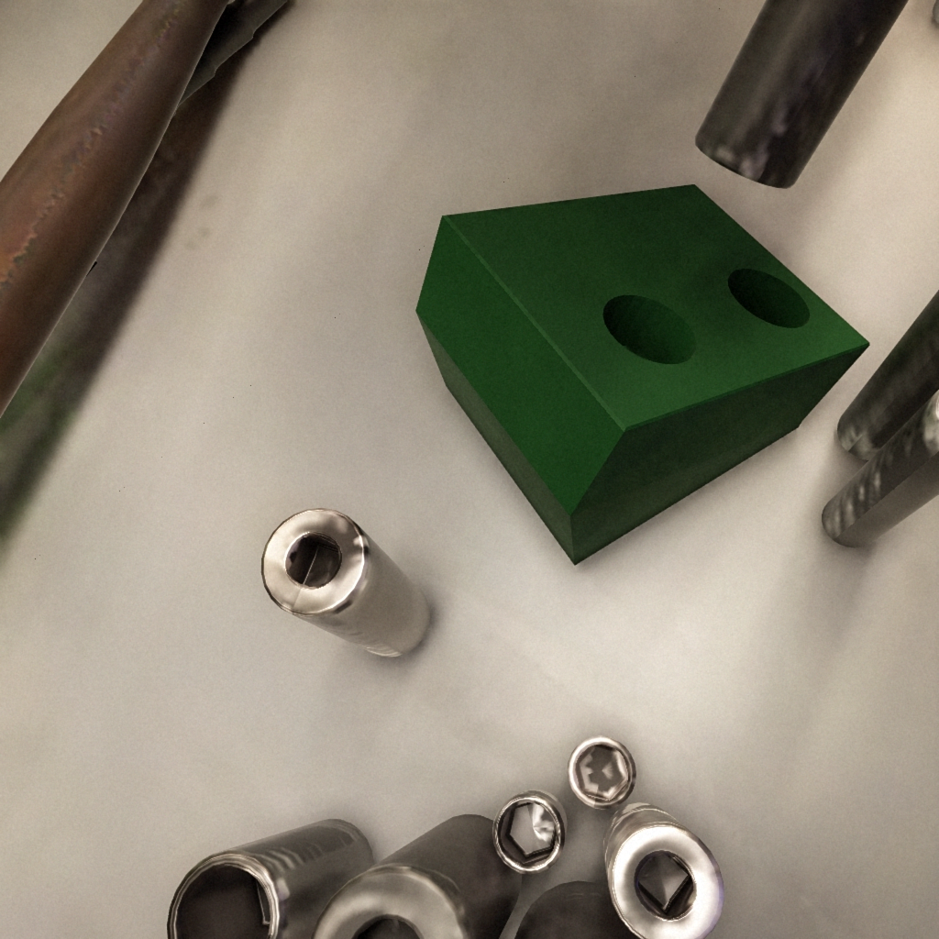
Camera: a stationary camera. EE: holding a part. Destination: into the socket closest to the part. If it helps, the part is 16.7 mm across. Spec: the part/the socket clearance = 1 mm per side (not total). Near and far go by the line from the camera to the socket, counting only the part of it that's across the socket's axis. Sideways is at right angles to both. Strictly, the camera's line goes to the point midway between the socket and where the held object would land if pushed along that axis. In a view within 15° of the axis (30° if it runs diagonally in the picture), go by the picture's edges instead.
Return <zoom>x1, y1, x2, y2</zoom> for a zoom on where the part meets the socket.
<zoom>479, 20, 939, 480</zoom>
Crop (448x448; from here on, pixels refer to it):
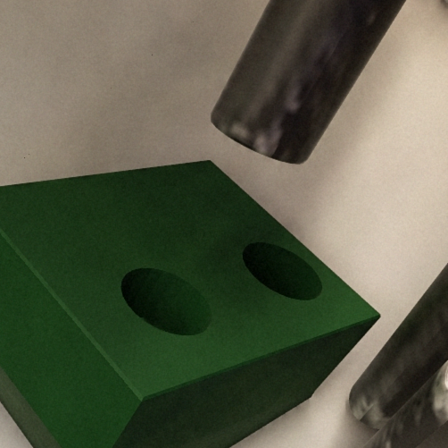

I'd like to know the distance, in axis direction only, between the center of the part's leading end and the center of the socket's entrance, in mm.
33

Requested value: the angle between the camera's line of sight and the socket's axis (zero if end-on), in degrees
57

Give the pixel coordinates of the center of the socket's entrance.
[166, 300]

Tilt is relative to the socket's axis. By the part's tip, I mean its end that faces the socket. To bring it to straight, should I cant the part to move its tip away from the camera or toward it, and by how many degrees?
Tip away from the camera, 11°

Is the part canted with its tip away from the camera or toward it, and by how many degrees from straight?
Tip toward the camera, 11°

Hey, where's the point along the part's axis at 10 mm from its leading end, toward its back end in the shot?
[291, 77]

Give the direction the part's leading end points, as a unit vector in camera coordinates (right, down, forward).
[-0.33, 0.72, 0.60]

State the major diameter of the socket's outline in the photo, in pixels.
99

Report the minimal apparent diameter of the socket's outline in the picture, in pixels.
55

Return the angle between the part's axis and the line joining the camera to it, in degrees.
80

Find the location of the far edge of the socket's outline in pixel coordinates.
[180, 277]

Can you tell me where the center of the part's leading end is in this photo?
[255, 141]

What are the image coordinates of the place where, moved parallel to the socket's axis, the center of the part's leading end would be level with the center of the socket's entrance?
[164, 299]
